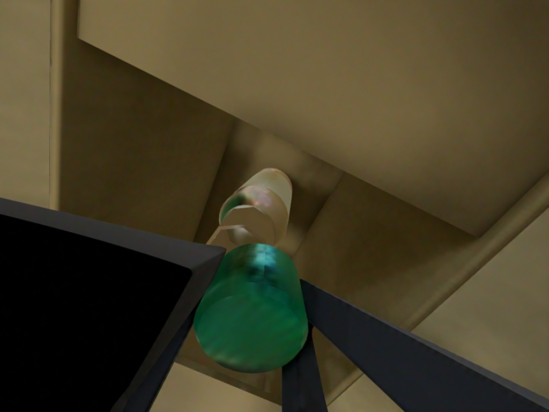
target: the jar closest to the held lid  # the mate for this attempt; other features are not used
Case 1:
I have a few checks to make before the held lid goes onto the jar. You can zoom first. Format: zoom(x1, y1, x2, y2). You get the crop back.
zoom(130, 180, 350, 400)
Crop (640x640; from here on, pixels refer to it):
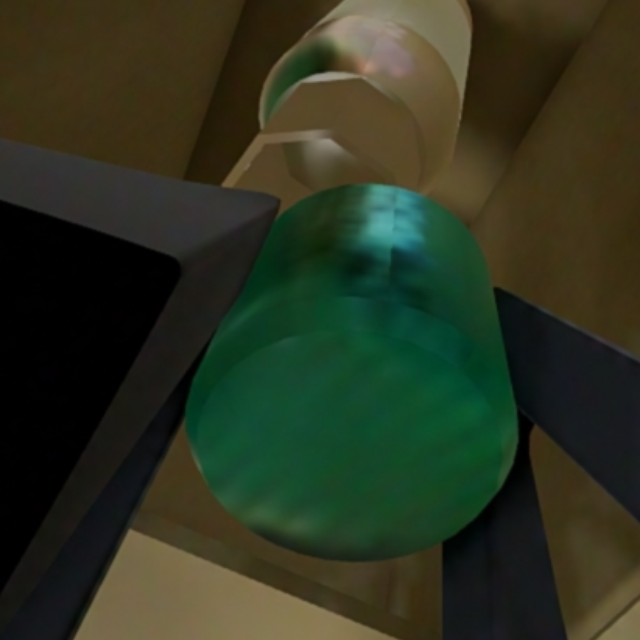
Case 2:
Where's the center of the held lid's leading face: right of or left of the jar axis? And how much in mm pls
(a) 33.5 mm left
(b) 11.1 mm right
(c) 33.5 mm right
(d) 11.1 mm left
b
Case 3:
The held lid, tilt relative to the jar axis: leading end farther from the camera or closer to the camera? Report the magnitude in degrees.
5° farther
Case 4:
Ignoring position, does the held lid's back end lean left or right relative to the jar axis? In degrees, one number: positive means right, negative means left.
6
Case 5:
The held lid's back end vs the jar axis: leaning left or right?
Right
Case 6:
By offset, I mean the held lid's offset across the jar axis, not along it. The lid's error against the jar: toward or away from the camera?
Away
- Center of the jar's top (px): (312, 212)
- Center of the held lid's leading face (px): (371, 292)
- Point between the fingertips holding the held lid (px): (367, 287)
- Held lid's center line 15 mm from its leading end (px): (361, 386)
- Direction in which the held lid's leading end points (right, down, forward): [-0.02, -0.29, 0.96]
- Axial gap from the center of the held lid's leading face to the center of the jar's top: 7.1 mm
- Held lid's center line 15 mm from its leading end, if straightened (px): (344, 392)
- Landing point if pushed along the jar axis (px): (380, 257)
